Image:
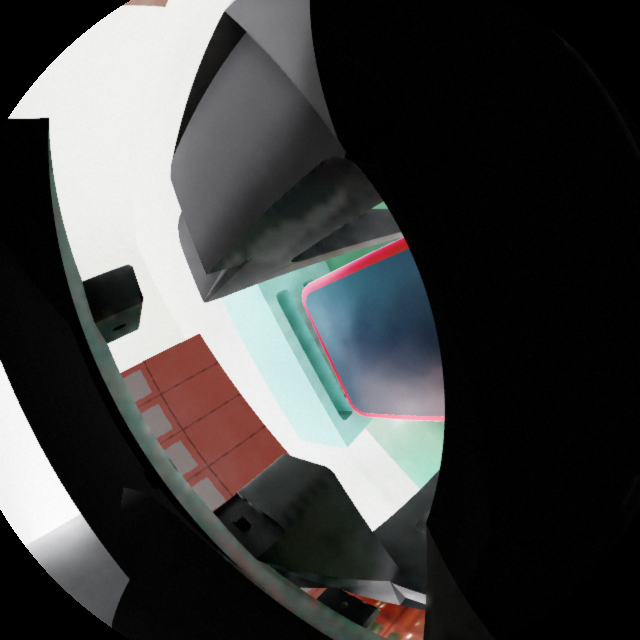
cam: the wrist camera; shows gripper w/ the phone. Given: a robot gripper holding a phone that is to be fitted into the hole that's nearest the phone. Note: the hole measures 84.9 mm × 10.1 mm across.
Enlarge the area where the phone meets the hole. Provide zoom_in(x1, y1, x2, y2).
zoom_in(260, 220, 500, 460)
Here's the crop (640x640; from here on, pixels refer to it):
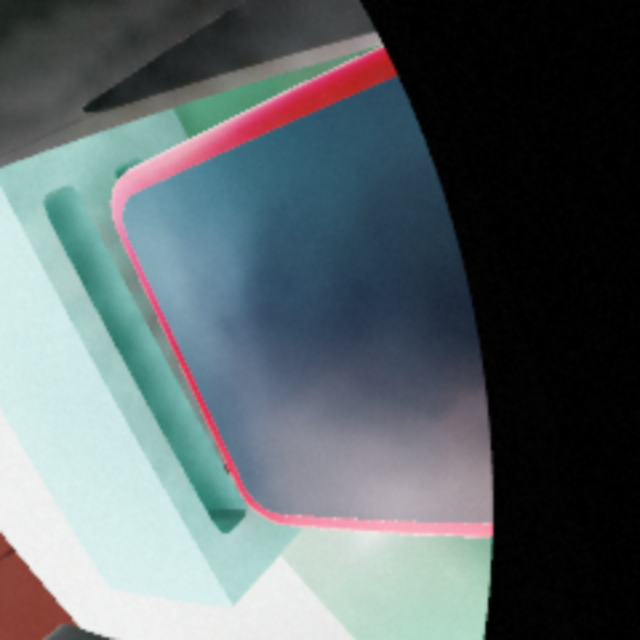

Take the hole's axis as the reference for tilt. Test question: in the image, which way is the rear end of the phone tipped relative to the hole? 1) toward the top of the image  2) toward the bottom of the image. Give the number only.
2

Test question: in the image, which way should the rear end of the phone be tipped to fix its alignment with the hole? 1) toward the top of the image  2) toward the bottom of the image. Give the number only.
1

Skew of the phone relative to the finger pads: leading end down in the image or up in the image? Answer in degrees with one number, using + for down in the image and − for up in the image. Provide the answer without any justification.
0

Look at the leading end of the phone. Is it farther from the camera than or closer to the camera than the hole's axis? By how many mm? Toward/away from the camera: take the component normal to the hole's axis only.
7 mm farther

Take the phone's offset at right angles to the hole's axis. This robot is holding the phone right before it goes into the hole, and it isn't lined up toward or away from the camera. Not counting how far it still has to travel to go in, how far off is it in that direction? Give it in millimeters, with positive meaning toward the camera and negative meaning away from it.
-7 mm
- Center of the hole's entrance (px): [148, 366]
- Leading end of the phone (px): [189, 360]
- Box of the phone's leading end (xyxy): [102, 198, 263, 508]
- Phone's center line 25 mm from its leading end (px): [275, 348]
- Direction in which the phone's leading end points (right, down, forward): [-0.62, 0.19, 0.76]
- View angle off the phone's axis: 41°
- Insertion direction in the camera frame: [-0.60, 0.27, 0.75]
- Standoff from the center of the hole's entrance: 5 mm
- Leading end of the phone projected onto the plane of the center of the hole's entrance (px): [174, 364]
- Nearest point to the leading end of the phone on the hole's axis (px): [162, 362]
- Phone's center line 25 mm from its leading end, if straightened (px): [273, 337]
